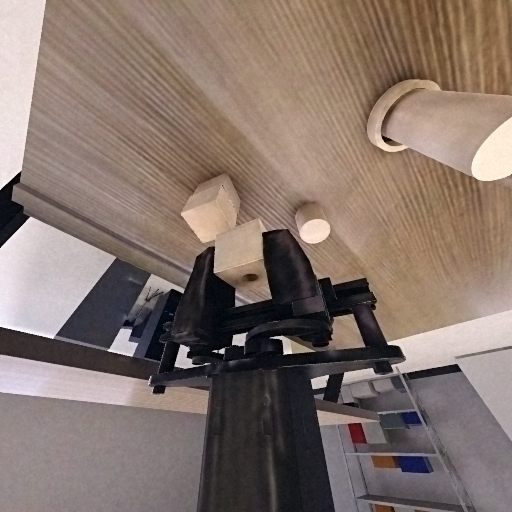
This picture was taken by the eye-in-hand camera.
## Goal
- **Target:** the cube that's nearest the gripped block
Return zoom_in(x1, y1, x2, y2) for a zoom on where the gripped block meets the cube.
zoom_in(140, 120, 340, 320)
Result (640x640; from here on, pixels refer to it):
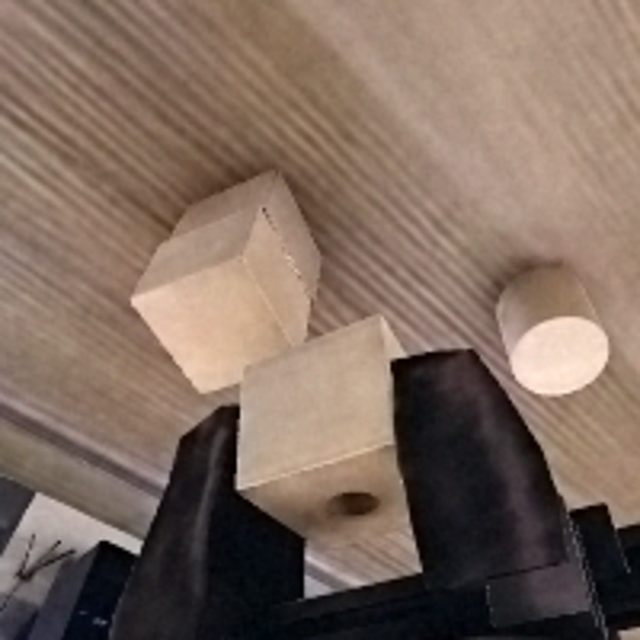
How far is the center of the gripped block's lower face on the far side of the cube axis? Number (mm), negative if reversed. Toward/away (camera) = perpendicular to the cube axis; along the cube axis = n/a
-12.2
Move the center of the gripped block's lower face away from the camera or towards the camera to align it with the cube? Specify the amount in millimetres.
12.2 mm away
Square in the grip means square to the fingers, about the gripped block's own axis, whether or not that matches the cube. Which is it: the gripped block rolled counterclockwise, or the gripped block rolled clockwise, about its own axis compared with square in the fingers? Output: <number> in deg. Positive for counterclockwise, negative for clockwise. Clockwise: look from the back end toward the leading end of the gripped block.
+1
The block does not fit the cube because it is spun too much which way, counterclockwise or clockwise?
counterclockwise
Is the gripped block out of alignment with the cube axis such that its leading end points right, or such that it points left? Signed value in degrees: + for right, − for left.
-8
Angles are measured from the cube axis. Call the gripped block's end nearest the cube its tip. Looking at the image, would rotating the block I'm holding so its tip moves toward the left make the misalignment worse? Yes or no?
Yes
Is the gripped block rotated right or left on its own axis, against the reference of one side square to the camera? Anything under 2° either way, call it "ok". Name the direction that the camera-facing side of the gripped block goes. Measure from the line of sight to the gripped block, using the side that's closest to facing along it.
left
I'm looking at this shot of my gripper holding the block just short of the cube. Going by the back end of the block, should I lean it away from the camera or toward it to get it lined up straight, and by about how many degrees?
Toward the camera, 11°
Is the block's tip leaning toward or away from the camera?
It's leaning toward the camera.
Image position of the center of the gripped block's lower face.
(343, 383)
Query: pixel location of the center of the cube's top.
(219, 333)
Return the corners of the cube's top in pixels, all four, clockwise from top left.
(126, 300), (241, 256), (303, 363), (200, 396)
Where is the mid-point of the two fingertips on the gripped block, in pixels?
(345, 419)
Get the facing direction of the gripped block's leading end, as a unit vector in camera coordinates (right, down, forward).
[-0.08, -0.83, 0.55]
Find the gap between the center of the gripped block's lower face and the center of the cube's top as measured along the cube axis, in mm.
24.2
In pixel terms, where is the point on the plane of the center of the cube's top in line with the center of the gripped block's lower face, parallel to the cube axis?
(347, 317)
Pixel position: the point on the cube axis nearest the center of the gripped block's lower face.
(197, 400)
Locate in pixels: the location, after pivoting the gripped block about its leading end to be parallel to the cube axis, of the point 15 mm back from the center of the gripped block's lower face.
(341, 435)
